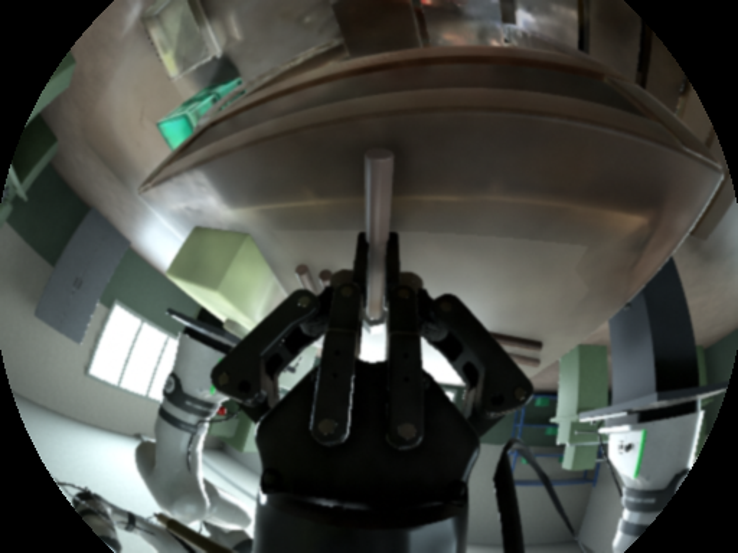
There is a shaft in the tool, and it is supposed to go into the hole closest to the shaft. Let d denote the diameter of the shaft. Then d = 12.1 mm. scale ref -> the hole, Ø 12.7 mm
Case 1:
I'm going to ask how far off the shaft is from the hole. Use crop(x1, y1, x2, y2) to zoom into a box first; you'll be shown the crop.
crop(270, 220, 420, 370)
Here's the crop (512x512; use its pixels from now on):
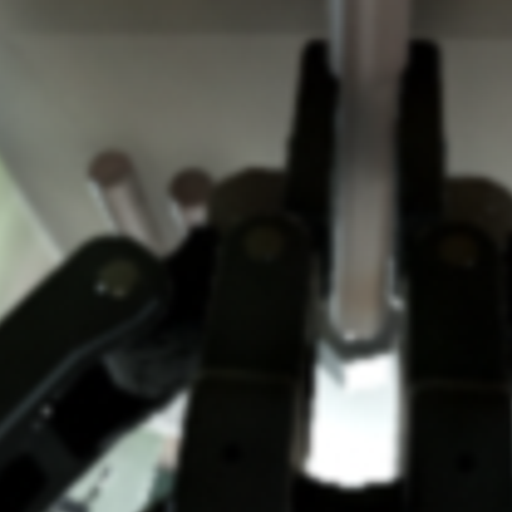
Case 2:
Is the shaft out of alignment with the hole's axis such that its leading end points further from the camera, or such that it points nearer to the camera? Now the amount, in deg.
10 degrees nearer
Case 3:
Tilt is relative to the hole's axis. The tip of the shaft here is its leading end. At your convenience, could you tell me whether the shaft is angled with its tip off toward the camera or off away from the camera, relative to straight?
Toward
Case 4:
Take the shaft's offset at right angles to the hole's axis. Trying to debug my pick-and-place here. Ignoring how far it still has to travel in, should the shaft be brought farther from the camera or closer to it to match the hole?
Farther
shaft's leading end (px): [359, 318]
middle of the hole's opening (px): [358, 321]
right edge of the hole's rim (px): [385, 321]
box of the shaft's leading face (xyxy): [331, 295, 386, 342]
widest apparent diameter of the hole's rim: 54 px
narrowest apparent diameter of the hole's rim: 50 px
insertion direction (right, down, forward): [0.02, 0.50, 0.87]
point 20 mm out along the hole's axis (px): [358, 288]
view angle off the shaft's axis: 31 degrees
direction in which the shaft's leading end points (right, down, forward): [0.00, 0.64, 0.77]
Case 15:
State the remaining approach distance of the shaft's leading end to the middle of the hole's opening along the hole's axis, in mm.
Hard to tell at this size: about 6 to 28 mm. A closer look would help.
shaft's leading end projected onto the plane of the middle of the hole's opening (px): [358, 336]
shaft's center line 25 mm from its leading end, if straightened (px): [359, 272]
